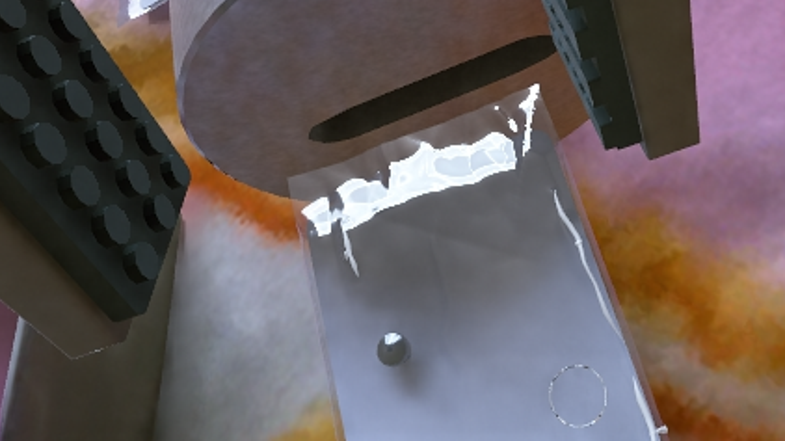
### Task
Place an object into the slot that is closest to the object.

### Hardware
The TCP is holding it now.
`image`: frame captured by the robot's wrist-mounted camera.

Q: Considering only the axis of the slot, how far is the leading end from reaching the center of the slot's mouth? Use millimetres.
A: 5.4 mm
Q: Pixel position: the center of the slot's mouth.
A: (434, 90)
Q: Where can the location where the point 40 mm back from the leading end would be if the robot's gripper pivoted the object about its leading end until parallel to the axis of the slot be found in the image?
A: (491, 422)
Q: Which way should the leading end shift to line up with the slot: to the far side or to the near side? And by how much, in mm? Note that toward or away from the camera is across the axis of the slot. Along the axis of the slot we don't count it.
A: near side, 0.3 mm
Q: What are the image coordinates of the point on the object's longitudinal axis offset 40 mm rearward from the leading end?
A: (490, 426)
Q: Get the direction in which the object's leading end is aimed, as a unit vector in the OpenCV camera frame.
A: [-0.30, -0.86, 0.42]
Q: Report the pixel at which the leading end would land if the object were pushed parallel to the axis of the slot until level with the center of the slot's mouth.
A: (403, 100)
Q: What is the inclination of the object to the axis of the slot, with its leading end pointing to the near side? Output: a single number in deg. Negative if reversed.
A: 6
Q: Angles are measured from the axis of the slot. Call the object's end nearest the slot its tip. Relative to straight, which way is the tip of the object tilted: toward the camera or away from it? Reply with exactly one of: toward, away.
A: toward
